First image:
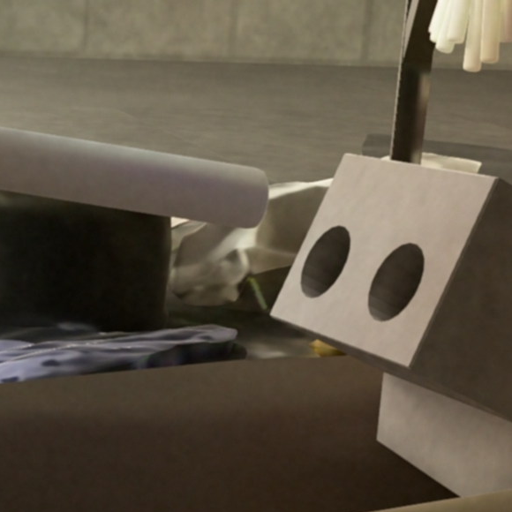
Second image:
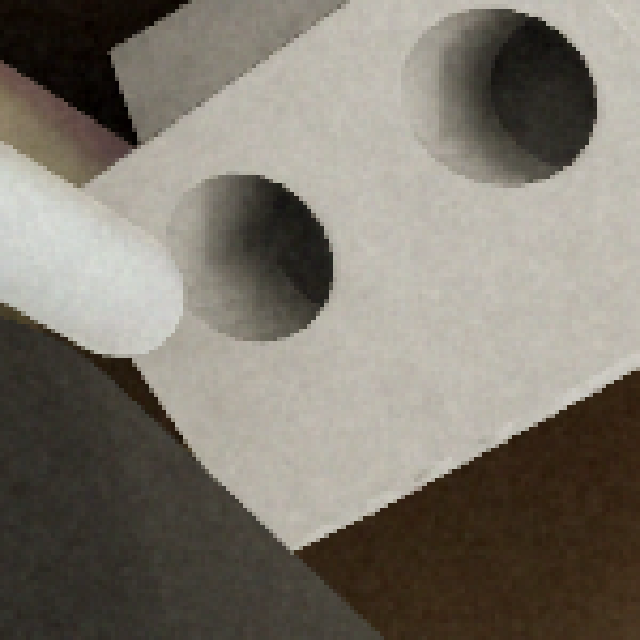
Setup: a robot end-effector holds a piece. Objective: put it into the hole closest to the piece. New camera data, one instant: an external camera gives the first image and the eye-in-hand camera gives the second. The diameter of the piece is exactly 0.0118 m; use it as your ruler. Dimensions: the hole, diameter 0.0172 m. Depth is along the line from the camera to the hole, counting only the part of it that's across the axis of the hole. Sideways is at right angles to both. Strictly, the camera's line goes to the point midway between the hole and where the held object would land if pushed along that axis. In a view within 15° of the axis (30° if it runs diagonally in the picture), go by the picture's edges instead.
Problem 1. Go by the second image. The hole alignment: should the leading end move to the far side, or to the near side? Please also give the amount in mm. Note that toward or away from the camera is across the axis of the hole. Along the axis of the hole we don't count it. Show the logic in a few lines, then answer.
The second image: leading end at [129, 297], hole at [246, 257]
The first image: leading end at [262, 200], hole at [395, 282]
Let g be the gap along the axis, d the offset away from the second image's camera, and s the offset downward in the second image
s ≈ 1.6 mm
In the second image it looks 10.8 mm out along the axis: 0.37 g + 0.93 d - 0.01 s = 10.8
In the first image it looks 29.8 mm out along the axis: 0.86 g - 0.5 d - 0.12 s = 29.8
Solving: g = 33.8 mm, d = -1.8 mm
=> far side, 1.8 mm
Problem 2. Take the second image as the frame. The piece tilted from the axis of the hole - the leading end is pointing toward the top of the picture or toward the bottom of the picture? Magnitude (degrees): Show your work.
Leading end at [129, 297]
10 mm back along its center line: [78, 268]
If it were straight, that would be at [81, 307]
The difference has a component of 39.4 px toward the top of the picture
At about 11.96 px/mm, that's 39.4 / 11.96 = 3.3 mm
Its rear end leans asin(3.3 / 10) = 19° that way, so its leading end points toward the bottom of the picture
=> down, 19°
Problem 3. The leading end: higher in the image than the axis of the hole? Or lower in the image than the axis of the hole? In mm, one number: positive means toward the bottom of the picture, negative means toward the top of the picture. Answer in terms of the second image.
1.6
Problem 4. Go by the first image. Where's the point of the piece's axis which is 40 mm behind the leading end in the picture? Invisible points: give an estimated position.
[55, 167]
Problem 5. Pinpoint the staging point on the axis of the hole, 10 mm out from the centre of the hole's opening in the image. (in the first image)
[357, 261]
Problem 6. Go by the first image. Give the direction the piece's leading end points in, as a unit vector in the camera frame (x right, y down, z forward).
[0.94, 0.13, 0.30]
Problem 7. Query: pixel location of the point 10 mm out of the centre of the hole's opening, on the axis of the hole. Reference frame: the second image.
[208, 264]
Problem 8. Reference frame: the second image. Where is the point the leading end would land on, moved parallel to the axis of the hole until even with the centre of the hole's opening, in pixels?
[267, 269]
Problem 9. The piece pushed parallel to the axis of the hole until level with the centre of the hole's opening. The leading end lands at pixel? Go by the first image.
[397, 271]
